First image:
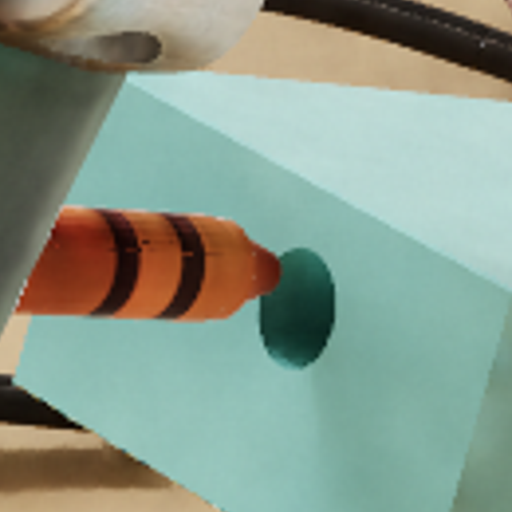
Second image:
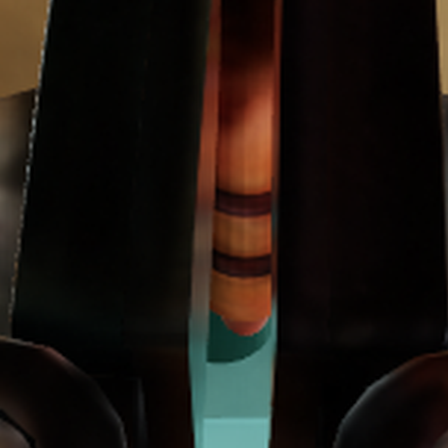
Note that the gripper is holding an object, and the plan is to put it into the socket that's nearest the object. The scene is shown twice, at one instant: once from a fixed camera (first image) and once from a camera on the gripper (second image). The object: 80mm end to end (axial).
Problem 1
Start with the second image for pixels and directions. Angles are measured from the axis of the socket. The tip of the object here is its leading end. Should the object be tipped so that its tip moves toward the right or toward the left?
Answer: Its tip should move toward the left.
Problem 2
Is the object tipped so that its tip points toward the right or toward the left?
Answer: Its tip points toward the right.
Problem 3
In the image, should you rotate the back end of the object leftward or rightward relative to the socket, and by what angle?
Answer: Rightward, 3°
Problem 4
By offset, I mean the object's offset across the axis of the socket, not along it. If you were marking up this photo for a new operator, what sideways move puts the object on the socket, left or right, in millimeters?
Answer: Left, 2.1 mm
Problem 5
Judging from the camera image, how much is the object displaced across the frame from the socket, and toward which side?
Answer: 2.1 mm toward the right
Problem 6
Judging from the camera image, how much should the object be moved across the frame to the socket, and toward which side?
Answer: 2.1 mm toward the left
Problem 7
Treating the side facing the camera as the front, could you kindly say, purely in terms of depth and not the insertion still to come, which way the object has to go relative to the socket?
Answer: Toward the back
